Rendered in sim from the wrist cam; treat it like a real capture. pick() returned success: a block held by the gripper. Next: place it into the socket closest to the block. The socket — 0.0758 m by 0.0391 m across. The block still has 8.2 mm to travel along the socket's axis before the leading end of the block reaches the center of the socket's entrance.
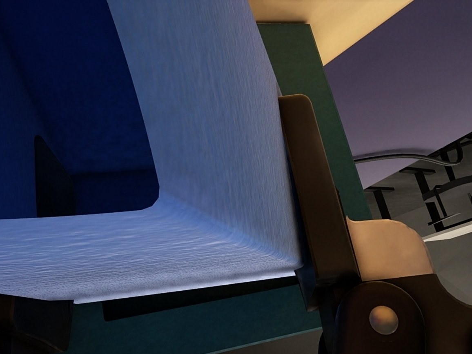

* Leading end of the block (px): (199, 225)
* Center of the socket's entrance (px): (217, 236)
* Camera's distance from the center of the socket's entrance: 14.9 cm
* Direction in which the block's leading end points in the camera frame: [-0.20, 0.24, 0.95]
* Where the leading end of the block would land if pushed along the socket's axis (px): (193, 232)
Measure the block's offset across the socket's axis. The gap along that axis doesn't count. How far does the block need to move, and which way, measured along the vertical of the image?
0.7 mm toward the bottom
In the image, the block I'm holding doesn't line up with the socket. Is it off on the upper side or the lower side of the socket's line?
upper
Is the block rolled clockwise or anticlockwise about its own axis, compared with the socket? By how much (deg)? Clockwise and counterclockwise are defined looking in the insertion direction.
3° clockwise
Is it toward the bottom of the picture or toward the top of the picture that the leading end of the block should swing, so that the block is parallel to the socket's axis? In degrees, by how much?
7° down
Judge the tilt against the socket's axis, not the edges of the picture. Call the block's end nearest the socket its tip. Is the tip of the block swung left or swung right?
It's swung right.
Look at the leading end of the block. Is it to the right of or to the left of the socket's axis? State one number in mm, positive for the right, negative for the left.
-7.9
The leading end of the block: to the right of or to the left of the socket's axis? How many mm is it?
7.9 mm left
